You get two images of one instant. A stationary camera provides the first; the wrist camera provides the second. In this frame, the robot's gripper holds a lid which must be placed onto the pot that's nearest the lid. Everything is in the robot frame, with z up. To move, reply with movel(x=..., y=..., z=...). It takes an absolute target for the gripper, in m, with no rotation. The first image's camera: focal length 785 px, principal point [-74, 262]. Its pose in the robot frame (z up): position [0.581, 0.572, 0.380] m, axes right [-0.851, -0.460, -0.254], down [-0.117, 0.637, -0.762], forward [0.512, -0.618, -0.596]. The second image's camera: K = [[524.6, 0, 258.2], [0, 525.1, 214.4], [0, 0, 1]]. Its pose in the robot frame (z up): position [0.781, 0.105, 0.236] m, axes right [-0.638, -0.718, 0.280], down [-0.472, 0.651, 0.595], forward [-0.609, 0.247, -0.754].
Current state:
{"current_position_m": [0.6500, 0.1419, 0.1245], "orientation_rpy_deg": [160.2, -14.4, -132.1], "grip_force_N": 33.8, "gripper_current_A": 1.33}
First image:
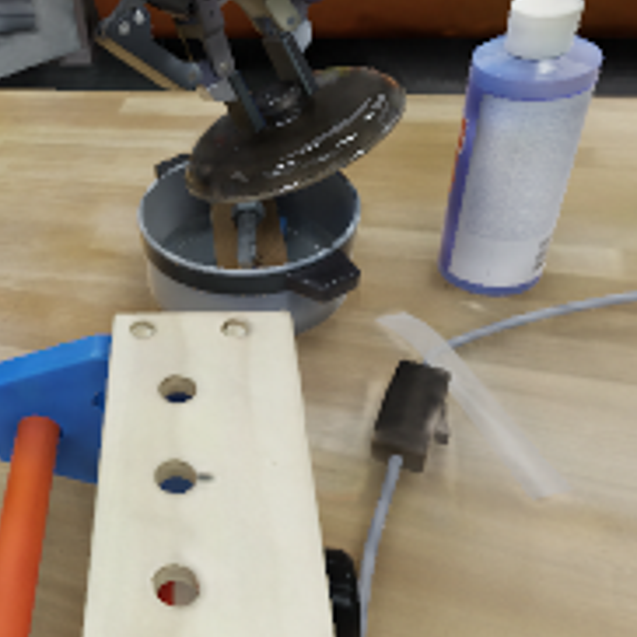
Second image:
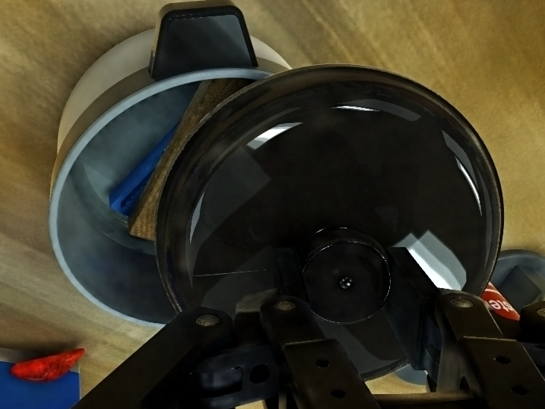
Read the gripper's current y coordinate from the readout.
0.1419 m
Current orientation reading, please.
[160.2, -14.4, -132.1]
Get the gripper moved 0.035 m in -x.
movel(x=0.6150, y=0.1419, z=0.1245)
